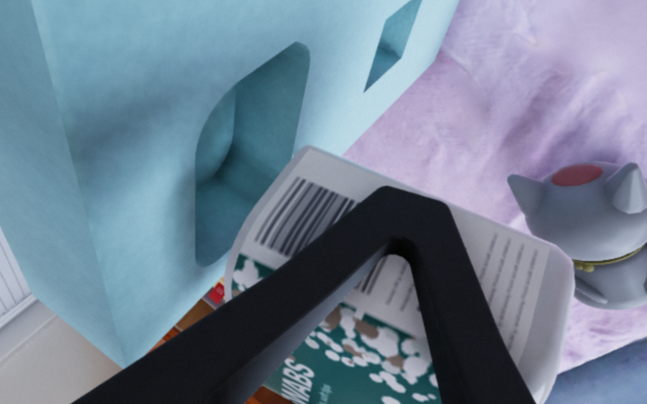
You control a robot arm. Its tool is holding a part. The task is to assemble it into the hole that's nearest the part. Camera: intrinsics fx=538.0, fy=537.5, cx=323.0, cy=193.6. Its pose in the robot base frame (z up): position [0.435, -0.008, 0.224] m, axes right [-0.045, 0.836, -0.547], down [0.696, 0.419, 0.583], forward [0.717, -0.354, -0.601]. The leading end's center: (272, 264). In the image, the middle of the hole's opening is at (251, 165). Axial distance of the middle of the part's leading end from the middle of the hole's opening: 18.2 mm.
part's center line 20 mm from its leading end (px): (344, 298)
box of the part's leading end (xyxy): [224, 144, 314, 368]
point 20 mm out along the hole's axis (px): (315, 206)
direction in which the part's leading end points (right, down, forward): [-0.89, -0.39, 0.23]
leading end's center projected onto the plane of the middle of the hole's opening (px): (216, 225)
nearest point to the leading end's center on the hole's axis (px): (309, 202)

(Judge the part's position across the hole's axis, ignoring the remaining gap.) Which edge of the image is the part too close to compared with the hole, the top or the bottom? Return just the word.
bottom

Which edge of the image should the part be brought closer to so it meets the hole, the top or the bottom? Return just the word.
top

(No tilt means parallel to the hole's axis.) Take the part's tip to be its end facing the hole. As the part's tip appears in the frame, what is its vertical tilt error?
Tip tilted down

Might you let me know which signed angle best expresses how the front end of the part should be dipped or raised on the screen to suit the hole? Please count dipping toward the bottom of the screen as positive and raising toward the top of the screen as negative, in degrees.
-8.9°

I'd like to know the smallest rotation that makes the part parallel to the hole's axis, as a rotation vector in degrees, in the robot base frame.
[7, -1, -5]

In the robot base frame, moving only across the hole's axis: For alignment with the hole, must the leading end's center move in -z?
yes

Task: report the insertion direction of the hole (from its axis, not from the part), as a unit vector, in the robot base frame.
[-0.16, -0.99, 0.00]

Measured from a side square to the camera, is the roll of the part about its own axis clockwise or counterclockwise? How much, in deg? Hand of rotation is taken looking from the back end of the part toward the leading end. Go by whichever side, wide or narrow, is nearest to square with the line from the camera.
30.6 degrees clockwise
